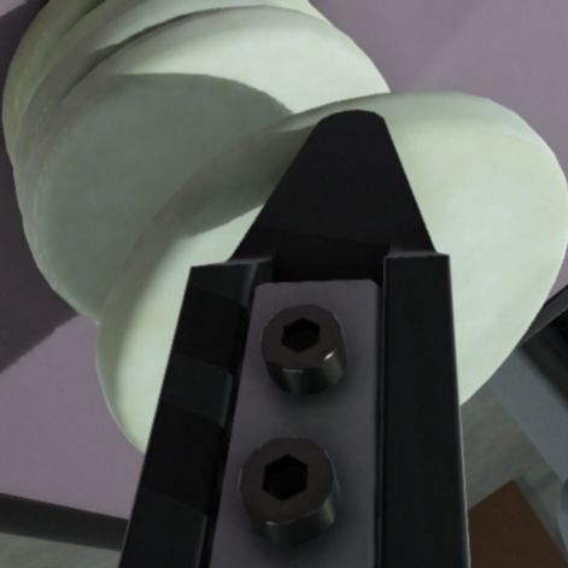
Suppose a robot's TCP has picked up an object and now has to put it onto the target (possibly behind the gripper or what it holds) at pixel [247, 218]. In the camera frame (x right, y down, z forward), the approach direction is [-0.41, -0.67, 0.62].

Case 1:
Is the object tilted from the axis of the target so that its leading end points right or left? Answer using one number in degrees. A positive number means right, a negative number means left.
-1
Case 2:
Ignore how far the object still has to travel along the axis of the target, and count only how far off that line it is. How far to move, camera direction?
5.2 mm away from the camera.
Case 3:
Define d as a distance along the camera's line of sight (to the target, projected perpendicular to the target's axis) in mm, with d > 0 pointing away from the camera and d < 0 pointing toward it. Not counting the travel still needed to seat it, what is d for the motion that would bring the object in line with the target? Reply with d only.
5.2
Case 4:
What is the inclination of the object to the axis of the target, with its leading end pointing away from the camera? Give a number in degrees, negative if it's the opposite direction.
0
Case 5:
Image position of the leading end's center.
x=343, y=299
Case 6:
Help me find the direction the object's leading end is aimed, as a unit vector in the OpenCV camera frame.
[-0.43, -0.66, 0.62]
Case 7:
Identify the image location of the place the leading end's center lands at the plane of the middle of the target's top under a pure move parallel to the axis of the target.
x=274, y=179
